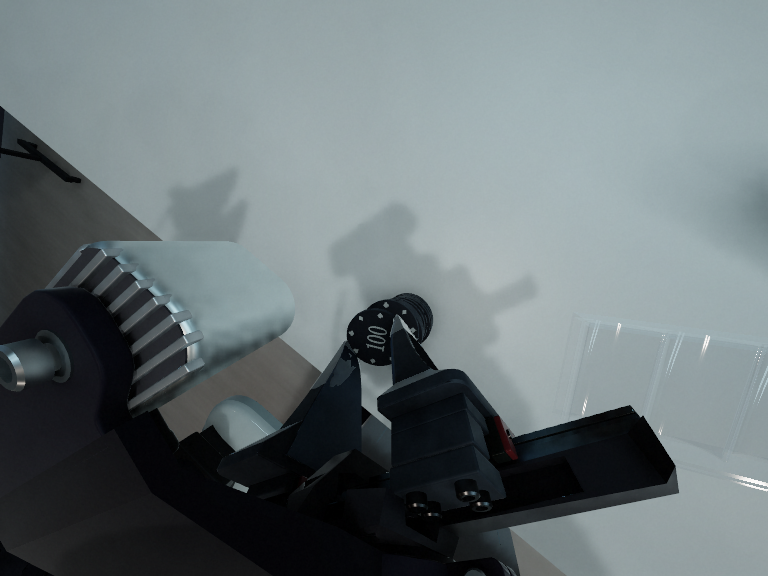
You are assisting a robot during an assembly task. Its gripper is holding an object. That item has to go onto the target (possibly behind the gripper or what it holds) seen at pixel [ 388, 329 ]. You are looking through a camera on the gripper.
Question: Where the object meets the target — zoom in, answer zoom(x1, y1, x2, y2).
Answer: zoom(330, 270, 460, 400)
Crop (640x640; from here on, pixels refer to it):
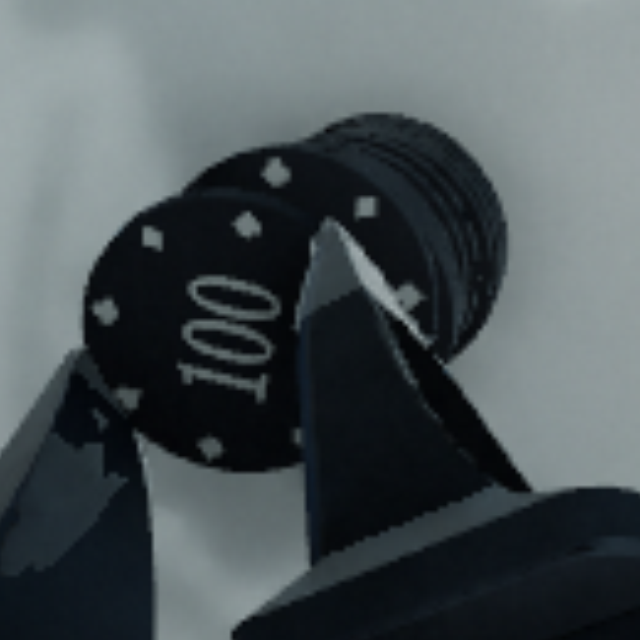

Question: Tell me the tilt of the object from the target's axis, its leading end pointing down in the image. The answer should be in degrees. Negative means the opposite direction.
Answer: -9.8

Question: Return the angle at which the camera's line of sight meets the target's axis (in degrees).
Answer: 24.4

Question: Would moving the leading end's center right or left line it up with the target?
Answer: Right

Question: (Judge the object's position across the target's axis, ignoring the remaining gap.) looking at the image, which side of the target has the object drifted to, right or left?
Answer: left

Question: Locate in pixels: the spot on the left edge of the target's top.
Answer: x=148, y=281

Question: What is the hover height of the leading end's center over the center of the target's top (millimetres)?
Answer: 4.9

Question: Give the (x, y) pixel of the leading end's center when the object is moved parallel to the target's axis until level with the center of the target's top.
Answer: x=246, y=317

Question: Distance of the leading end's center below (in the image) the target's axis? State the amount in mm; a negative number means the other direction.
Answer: 3.5

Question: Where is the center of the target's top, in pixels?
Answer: x=286, y=295

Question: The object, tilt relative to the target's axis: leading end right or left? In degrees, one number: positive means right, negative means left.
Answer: -7.2

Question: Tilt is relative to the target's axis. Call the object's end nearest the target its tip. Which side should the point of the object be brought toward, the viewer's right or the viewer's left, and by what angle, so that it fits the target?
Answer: The viewer's right, 7.2°

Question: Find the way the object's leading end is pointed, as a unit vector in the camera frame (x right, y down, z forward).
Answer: [0.19, -0.31, 0.93]

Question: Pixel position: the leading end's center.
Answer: x=233, y=328

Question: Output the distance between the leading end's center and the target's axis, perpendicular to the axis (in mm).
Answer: 6.5
